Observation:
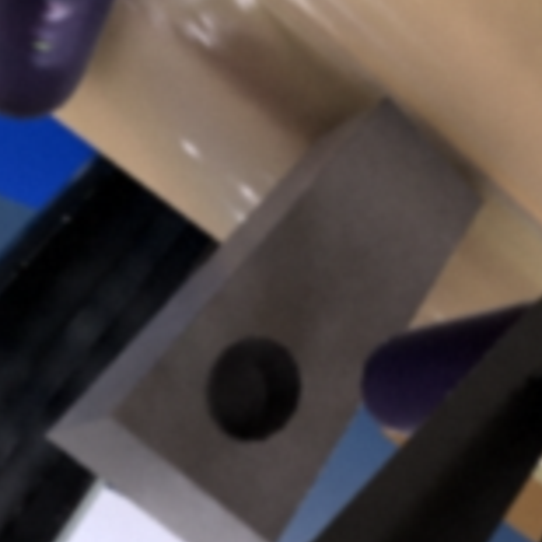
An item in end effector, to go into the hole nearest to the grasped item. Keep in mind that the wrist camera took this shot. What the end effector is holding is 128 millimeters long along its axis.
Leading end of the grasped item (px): (391, 385)
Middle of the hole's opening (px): (255, 387)
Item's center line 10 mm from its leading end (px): (445, 374)
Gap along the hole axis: 30.6 mm
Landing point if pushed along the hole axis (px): (276, 411)
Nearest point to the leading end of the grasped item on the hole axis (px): (367, 357)
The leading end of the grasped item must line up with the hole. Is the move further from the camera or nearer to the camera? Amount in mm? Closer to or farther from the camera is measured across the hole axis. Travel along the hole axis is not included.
2.8 mm nearer
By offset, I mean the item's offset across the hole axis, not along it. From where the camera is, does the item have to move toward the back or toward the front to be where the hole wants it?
front
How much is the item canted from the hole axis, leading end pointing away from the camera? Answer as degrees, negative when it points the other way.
-6
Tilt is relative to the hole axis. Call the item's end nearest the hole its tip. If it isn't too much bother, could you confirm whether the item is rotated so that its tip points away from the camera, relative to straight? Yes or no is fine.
No
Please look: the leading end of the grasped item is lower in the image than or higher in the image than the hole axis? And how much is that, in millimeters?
4.2 mm lower
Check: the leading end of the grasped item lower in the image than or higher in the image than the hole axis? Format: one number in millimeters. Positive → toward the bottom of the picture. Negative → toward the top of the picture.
4.2
